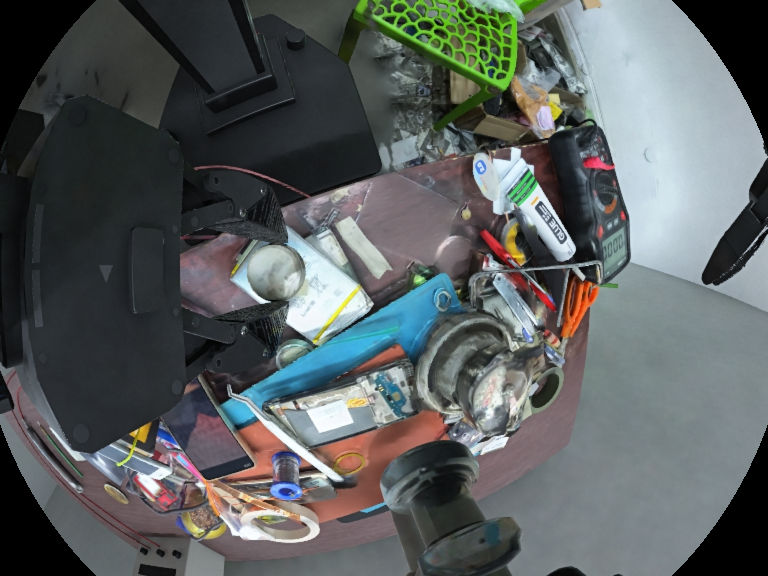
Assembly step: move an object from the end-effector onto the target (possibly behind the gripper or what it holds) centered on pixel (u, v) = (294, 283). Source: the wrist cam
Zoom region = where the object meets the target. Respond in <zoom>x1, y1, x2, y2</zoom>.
<zoom>110, 130, 410, 430</zoom>
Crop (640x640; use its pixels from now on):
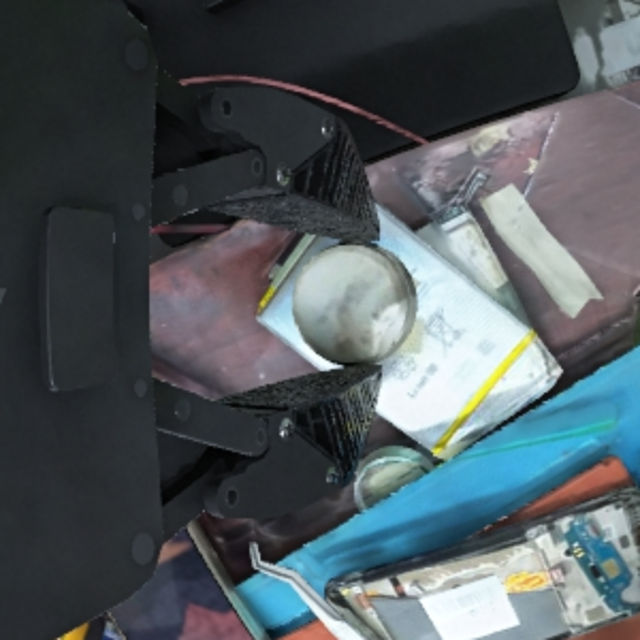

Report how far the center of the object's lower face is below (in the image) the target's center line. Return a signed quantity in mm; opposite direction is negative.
-15

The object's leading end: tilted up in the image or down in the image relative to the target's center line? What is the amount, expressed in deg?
Down, 13.3°

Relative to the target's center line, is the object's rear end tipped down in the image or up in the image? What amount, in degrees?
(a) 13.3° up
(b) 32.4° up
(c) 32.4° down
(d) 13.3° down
a

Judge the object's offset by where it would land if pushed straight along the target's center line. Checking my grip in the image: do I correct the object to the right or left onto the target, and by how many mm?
Right, 9 mm

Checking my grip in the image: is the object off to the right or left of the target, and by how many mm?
Left, 9 mm

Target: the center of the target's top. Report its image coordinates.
(392, 326)

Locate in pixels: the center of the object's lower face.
(357, 303)

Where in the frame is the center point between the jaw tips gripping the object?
(370, 302)

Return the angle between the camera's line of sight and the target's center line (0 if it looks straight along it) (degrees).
15.8°

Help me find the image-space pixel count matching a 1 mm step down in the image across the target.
2.5

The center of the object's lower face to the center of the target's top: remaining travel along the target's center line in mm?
Hard to tell at this size: about 21 to 46 mm. A closer look would settle it.

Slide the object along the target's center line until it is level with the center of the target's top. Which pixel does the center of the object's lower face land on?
(365, 289)

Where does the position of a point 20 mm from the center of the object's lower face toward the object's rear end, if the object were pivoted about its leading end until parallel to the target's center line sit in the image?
(349, 318)
